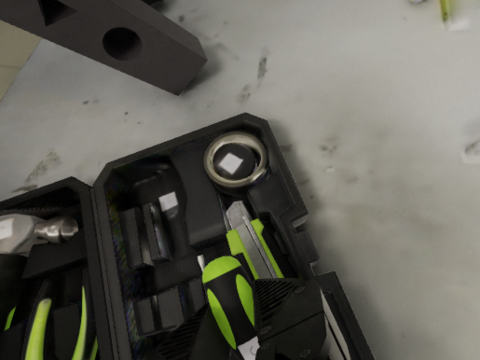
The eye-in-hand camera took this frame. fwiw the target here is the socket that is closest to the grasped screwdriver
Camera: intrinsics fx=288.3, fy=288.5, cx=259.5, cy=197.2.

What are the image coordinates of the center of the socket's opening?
(123, 44)

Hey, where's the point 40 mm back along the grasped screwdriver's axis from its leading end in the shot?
(244, 325)

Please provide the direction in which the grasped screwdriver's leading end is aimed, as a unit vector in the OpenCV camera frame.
[-0.43, -0.89, 0.17]

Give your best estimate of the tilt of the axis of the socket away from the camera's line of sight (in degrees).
36 degrees

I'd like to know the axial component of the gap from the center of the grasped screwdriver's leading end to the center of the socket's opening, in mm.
195 mm

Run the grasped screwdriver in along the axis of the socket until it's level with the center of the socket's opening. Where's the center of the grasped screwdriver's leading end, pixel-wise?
(142, 39)

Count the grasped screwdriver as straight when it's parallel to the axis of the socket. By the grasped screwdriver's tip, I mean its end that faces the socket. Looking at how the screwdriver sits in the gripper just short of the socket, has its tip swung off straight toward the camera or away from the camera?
Its tip has swung 10° toward the camera.

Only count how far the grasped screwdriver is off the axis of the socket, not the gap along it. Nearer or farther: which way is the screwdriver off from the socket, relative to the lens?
Nearer

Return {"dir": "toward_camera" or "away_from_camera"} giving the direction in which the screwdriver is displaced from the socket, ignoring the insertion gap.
{"dir": "toward_camera"}

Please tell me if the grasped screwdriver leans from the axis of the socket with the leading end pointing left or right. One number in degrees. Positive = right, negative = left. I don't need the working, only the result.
-5

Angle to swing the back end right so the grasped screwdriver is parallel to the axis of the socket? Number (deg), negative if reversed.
-5

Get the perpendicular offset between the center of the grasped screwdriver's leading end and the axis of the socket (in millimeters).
16 mm
